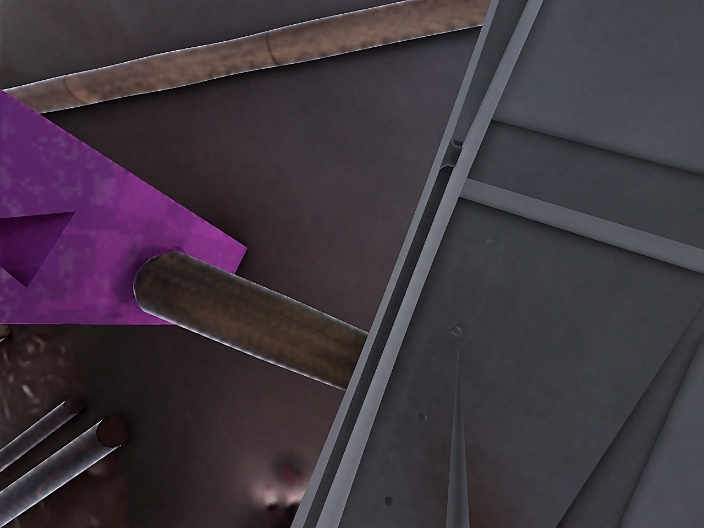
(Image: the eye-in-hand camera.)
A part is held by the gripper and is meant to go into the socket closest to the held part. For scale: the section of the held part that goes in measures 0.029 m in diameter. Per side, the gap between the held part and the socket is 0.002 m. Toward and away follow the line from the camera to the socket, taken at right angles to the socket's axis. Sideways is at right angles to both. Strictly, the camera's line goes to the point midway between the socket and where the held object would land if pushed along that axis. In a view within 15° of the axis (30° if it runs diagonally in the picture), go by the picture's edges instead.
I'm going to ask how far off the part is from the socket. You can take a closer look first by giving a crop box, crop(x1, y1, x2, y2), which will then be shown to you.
crop(0, 60, 430, 490)
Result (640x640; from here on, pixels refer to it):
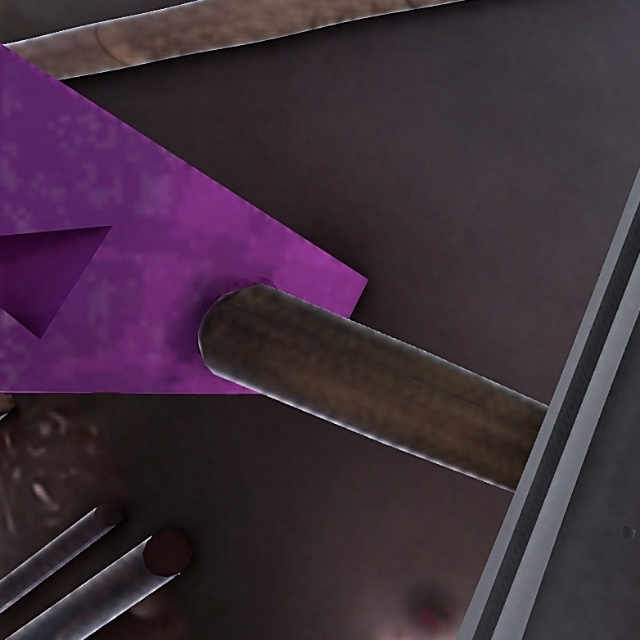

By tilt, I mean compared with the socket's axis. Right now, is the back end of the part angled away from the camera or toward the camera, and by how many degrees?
Away from the camera, 5 degrees

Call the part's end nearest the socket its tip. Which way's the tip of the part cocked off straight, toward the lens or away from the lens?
Toward

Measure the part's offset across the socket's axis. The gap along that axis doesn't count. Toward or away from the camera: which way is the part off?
Toward the camera

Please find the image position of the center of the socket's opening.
x=242, y=321

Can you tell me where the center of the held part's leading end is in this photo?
x=227, y=321

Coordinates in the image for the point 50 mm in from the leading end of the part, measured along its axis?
x=381, y=385

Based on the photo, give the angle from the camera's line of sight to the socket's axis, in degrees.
53°

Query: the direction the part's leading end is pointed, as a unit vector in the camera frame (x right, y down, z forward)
[-0.93, -0.37, 0.05]

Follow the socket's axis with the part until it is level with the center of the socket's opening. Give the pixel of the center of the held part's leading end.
x=203, y=310
